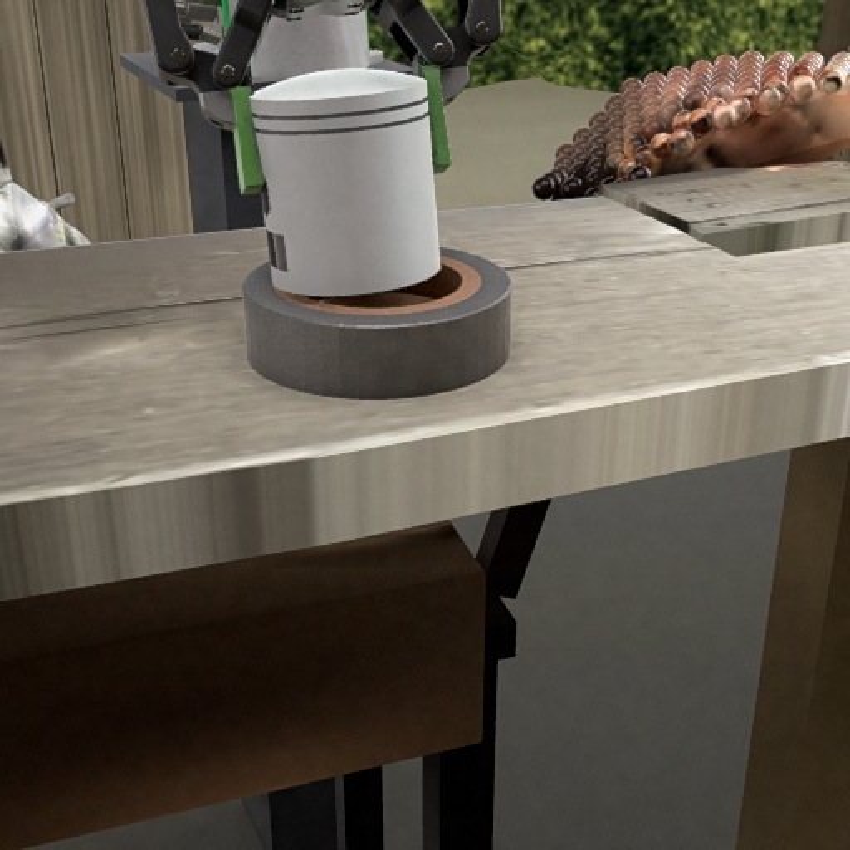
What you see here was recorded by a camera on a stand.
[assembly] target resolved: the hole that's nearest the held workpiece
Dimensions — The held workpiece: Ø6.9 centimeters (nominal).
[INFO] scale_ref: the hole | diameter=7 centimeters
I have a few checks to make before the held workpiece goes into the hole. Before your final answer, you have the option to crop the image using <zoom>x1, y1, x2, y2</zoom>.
<zoom>190, 50, 530, 390</zoom>
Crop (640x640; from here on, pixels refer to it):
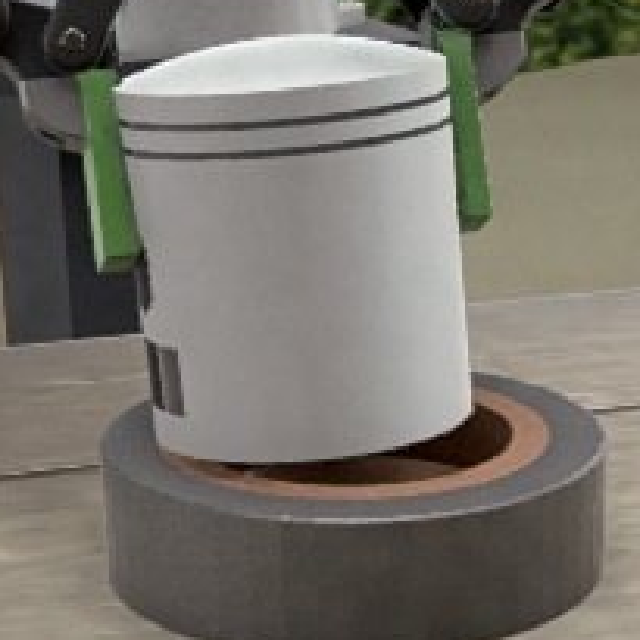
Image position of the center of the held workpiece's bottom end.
(314, 419)
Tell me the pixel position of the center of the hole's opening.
(354, 432)
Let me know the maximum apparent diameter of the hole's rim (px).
319 px
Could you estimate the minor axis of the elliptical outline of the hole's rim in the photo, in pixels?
100 px
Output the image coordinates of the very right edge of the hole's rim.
(513, 430)
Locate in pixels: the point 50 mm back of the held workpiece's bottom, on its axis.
(290, 187)
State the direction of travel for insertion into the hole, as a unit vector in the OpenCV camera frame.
[0.00, 0.91, 0.42]
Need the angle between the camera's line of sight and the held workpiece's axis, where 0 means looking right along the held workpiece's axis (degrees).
76 degrees
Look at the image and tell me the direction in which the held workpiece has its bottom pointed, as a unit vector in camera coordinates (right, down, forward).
[0.08, 0.93, 0.36]
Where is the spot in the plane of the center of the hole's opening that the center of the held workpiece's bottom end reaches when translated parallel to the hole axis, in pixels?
(314, 434)
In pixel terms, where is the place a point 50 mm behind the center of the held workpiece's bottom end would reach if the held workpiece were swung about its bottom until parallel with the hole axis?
(308, 189)
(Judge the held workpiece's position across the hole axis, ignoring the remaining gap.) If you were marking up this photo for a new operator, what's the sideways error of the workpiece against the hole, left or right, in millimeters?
Left, 9 mm
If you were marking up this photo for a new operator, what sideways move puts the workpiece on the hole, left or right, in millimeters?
Right, 9 mm
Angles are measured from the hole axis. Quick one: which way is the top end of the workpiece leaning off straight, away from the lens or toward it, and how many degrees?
Away from the lens, 4°
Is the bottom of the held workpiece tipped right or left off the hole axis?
Right
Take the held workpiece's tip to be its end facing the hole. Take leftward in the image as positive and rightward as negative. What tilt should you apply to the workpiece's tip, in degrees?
4°
